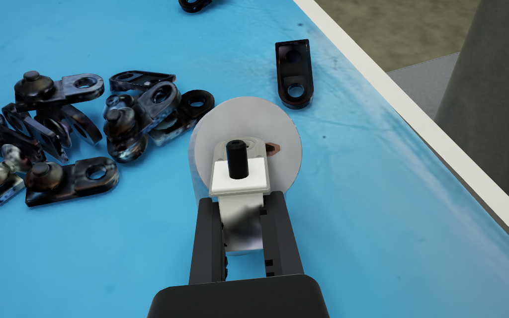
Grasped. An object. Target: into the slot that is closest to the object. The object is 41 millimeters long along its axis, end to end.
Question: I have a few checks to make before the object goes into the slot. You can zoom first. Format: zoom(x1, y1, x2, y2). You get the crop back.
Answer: zoom(140, 10, 320, 190)
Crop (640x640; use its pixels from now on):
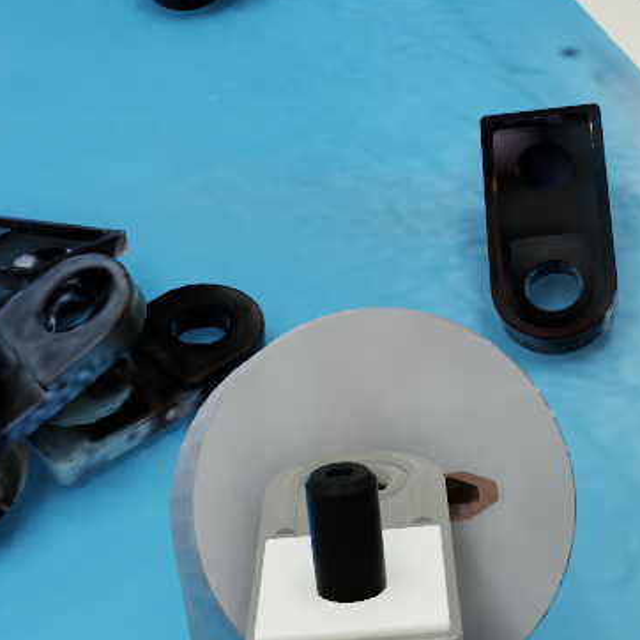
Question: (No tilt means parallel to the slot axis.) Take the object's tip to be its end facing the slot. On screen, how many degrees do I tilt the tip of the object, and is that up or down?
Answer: 25°, down
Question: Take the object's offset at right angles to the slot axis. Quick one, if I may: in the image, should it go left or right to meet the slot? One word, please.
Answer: right
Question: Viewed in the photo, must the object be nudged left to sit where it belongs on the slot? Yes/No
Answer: No
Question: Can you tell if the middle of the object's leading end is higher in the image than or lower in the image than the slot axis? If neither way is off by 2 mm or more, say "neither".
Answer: Higher
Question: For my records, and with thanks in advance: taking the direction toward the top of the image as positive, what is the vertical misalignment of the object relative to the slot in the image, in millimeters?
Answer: +4.9 mm
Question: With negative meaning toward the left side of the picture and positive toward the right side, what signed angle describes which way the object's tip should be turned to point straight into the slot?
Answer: -11°
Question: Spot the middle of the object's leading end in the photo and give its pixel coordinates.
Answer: (355, 455)
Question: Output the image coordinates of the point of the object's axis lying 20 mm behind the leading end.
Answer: (354, 540)
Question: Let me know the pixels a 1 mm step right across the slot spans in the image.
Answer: 9.8
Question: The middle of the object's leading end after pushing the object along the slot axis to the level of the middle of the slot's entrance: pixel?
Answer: (354, 456)
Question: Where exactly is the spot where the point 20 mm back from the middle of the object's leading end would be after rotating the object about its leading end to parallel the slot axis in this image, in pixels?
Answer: (404, 442)
